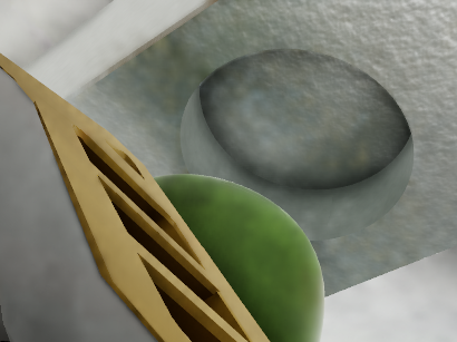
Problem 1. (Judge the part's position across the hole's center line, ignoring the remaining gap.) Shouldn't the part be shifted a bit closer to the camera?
No
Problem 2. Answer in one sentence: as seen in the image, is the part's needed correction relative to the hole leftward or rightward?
Its needed correction is rightward.
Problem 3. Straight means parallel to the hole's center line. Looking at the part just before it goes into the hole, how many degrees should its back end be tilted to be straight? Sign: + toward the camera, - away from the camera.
+6.7°
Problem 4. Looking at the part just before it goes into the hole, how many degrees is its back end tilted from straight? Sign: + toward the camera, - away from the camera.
-6.7°
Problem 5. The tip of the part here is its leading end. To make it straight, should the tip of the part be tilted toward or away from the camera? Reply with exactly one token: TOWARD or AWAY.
AWAY
